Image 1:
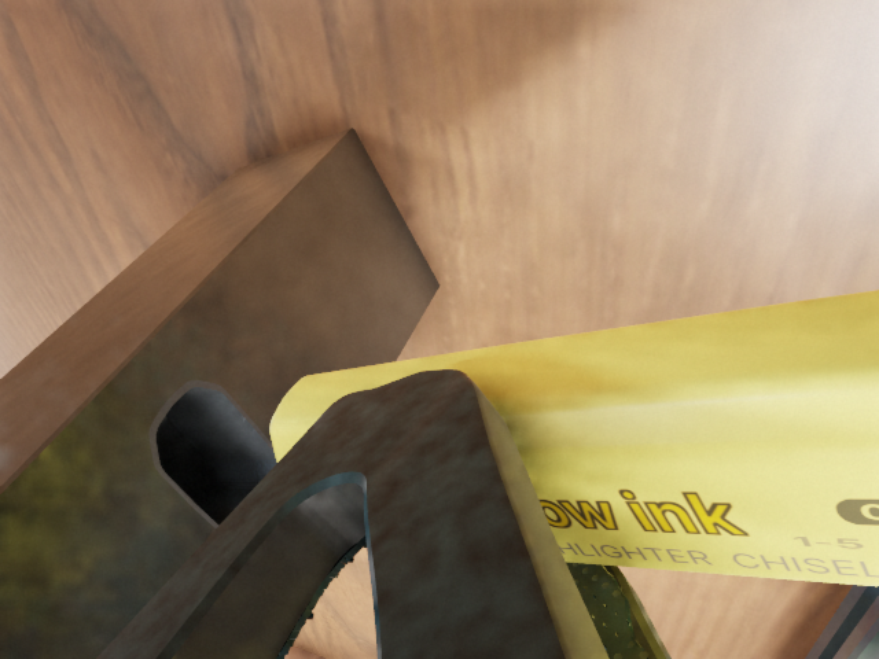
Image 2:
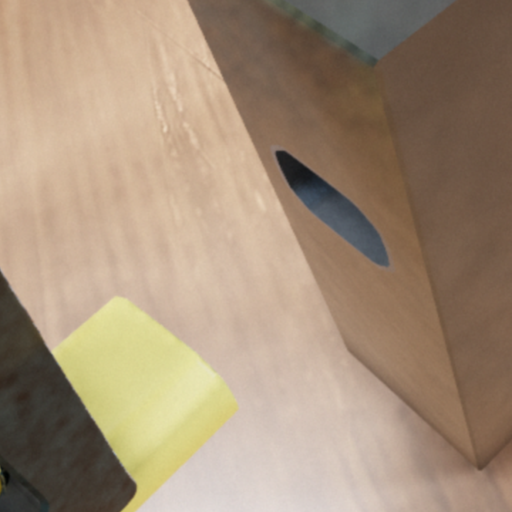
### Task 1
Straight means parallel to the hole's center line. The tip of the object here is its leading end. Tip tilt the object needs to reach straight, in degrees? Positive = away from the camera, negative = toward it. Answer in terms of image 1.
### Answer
-8.2°

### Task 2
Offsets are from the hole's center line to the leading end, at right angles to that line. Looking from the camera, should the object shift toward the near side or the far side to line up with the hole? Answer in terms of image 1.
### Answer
Far side

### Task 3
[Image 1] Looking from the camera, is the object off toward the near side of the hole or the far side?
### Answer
Near side

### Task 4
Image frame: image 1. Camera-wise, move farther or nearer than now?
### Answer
Farther
